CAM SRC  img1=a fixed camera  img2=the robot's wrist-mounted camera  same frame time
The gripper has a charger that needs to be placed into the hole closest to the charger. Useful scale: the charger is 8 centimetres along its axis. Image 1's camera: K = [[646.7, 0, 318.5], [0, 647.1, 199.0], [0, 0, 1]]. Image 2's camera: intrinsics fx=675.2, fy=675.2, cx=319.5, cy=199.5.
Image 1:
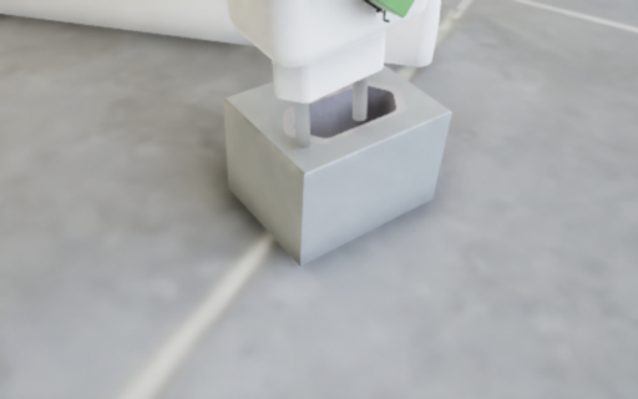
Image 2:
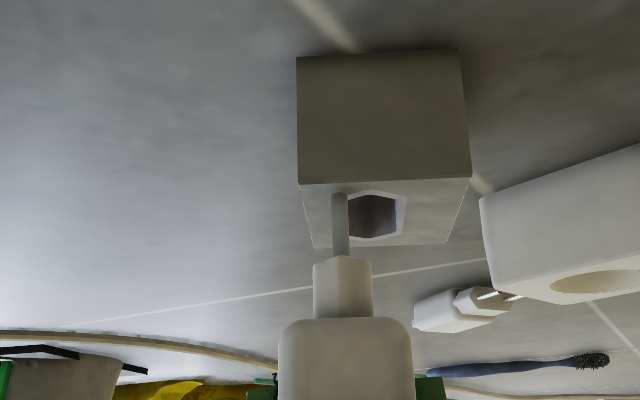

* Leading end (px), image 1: (332, 130)
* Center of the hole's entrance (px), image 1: (345, 110)
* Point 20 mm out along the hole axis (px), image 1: (351, 46)
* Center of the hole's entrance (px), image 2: (368, 218)
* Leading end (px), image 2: (340, 212)
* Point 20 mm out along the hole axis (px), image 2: (372, 293)
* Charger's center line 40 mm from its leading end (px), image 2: (346, 375)
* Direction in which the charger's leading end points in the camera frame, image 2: [-0.02, -0.89, 0.45]
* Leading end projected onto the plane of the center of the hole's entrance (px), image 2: (339, 205)
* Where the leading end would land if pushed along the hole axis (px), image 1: (331, 135)
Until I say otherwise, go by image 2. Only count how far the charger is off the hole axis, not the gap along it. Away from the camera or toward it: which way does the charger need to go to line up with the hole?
away
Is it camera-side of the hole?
Yes.
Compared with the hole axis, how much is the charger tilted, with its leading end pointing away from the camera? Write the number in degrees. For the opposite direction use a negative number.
6
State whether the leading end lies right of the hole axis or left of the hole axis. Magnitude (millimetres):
Left, 7.3 mm
